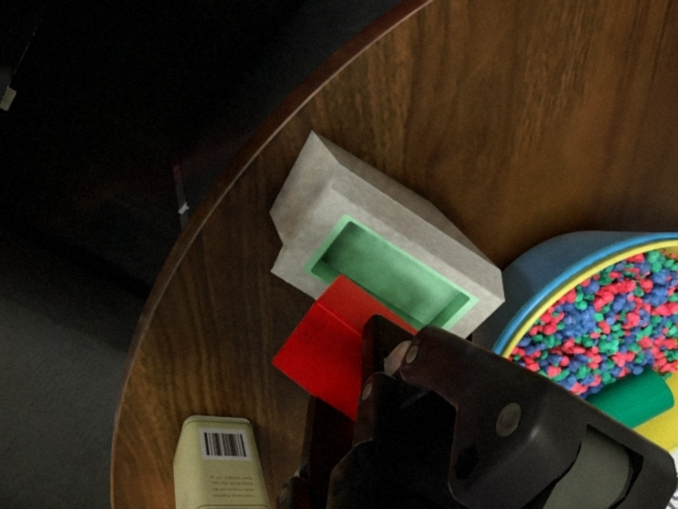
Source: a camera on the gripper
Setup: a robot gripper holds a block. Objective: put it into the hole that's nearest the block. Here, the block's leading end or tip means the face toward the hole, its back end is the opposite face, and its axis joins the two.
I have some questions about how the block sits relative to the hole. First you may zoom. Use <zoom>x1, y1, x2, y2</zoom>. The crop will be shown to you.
<zoom>250, 130, 600, 480</zoom>
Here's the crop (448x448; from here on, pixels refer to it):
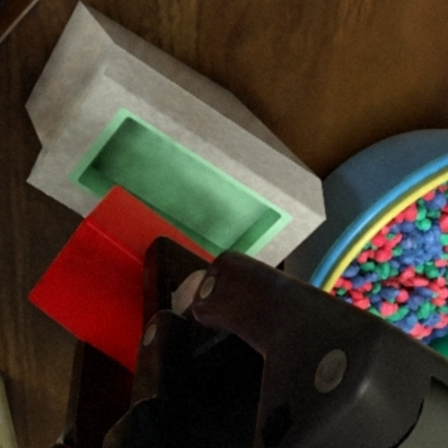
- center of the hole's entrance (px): (178, 198)
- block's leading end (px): (173, 283)
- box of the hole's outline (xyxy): [76, 115, 282, 272]
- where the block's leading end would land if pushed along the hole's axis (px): (184, 197)
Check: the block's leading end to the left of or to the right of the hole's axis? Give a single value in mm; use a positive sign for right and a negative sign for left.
1.9
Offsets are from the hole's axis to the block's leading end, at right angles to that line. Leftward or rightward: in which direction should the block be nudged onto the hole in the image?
Leftward
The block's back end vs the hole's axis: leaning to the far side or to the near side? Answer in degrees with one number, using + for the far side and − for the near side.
-14.9
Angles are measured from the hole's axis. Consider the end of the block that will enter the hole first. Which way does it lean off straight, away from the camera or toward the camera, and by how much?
Away from the camera, 14.9°
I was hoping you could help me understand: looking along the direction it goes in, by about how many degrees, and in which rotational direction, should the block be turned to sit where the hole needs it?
2.0° clockwise
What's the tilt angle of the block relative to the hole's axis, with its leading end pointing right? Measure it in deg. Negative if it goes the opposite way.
8.1
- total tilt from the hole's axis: 16.9°
